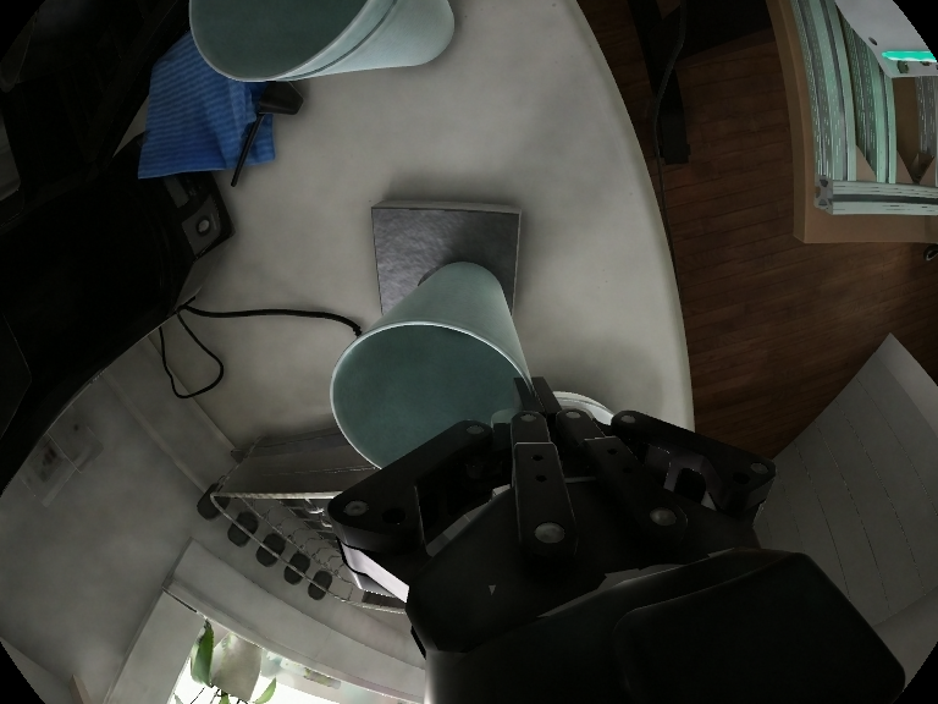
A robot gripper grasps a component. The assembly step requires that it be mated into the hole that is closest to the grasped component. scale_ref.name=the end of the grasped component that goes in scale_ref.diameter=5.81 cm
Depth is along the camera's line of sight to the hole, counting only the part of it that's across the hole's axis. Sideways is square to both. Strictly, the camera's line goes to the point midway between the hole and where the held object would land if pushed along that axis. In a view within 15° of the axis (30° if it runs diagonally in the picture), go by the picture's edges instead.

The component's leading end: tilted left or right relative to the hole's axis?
Left
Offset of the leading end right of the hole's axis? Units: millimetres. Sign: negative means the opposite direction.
5
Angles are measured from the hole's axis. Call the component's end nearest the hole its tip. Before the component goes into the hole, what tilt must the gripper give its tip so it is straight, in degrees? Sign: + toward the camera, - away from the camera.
+7°
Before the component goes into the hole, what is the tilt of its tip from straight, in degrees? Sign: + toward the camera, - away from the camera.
-7°
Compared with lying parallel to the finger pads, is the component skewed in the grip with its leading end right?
Yes
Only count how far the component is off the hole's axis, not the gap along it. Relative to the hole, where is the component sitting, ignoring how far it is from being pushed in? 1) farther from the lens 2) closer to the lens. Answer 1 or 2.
2
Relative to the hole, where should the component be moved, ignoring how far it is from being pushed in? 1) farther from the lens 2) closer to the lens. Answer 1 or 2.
1
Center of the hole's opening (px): (454, 302)
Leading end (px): (464, 299)
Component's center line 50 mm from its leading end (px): (454, 331)
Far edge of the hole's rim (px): (441, 332)
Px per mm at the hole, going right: 1.4
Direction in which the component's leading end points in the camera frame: [0.10, -0.50, 0.86]
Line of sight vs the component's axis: 23°
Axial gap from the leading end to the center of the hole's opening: 5 mm
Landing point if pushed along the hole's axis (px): (465, 296)
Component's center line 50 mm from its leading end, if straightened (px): (447, 337)
